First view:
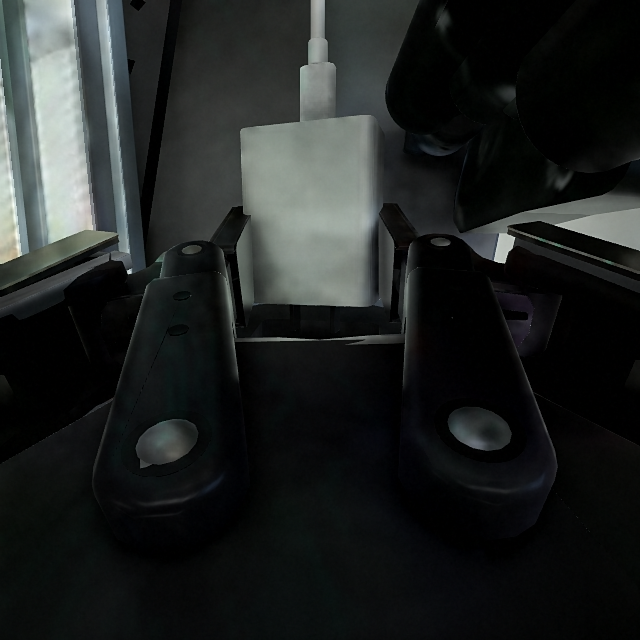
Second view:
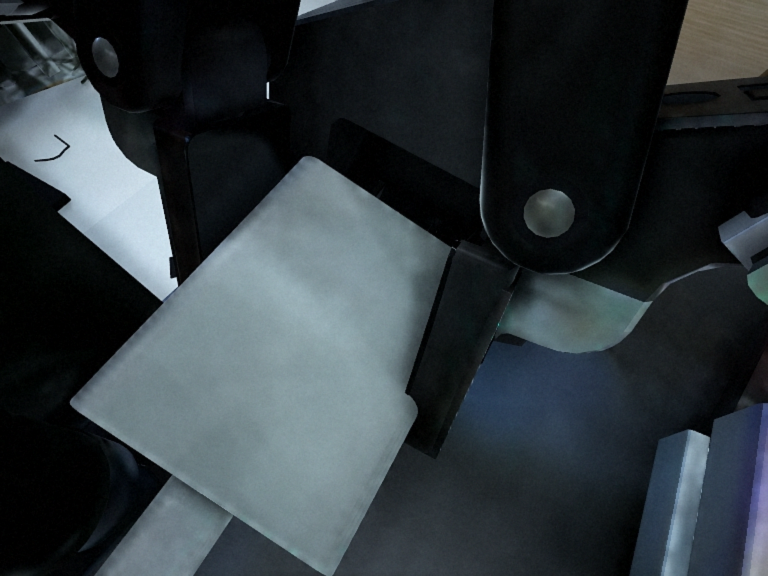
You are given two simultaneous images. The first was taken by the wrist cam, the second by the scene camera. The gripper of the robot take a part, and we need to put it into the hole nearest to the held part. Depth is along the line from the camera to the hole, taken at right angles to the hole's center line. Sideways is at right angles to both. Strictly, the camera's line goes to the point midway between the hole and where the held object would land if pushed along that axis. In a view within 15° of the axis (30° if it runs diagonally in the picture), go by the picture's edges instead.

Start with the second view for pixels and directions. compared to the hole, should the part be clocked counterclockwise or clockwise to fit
counterclockwise

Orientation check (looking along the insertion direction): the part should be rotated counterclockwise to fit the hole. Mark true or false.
True

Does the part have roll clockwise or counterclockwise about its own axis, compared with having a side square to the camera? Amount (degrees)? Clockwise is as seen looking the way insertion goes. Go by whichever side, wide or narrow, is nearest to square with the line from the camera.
4° counterclockwise

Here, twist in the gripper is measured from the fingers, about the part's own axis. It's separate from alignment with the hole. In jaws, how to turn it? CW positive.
-18°

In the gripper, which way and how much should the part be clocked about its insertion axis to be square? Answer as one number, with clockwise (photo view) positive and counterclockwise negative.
-18°

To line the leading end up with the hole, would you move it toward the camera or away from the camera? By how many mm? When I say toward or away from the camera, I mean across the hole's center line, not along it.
0.3 mm away

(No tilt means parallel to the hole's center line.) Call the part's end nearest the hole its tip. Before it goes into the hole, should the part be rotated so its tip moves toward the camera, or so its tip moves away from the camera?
It should be rotated so its tip moves away from the camera.

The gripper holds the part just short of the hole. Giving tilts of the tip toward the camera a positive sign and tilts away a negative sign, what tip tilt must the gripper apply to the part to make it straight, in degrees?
-11°
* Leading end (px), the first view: (315, 330)
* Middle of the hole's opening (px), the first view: (316, 333)
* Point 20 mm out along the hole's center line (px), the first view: (315, 268)
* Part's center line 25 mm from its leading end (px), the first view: (314, 246)
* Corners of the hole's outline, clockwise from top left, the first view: (264, 318), (379, 323), (379, 352), (244, 345)
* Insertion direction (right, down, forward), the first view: [0.01, 0.93, 0.36]
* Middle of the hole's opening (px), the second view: (407, 206)
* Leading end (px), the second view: (407, 208)
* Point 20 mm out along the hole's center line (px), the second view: (352, 267)
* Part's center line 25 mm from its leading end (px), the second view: (335, 309)
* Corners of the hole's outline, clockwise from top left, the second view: (332, 111), (522, 211), (474, 289), (320, 201)
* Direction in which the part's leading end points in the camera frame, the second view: [0.49, -0.74, 0.45]
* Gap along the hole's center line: 1.0 mm
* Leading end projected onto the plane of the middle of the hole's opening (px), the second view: (409, 205)
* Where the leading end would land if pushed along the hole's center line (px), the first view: (315, 333)

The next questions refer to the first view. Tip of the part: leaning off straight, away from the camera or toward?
Toward

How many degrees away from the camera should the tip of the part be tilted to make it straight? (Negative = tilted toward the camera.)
12°
